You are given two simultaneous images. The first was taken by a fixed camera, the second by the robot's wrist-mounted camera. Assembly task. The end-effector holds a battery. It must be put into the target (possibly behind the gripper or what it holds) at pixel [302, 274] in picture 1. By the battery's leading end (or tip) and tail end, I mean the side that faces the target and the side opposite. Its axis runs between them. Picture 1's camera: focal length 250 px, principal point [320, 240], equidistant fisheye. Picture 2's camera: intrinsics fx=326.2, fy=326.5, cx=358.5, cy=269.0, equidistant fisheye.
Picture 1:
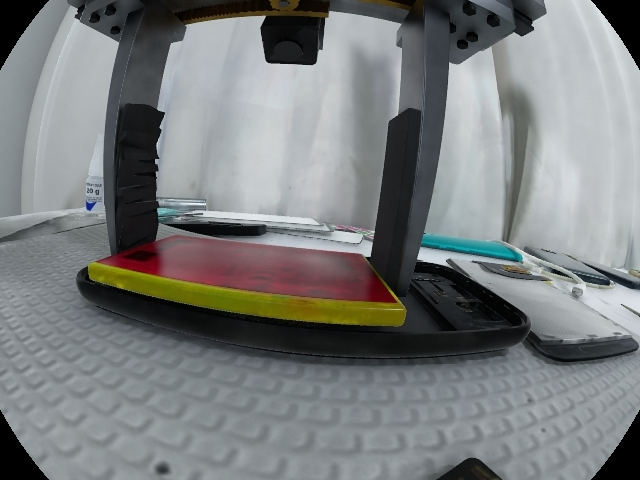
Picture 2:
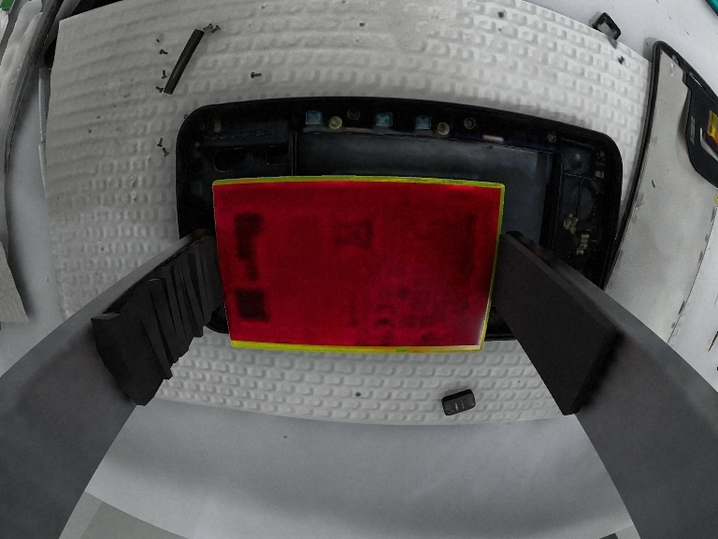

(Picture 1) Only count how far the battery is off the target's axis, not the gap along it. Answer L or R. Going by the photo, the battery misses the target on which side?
L
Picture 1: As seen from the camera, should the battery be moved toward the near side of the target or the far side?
far
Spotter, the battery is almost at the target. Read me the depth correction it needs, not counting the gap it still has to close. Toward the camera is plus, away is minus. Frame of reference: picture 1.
-8.3 mm
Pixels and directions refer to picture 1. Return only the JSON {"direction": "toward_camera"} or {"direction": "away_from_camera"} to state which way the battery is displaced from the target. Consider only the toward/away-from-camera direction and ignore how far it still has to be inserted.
{"direction": "toward_camera"}
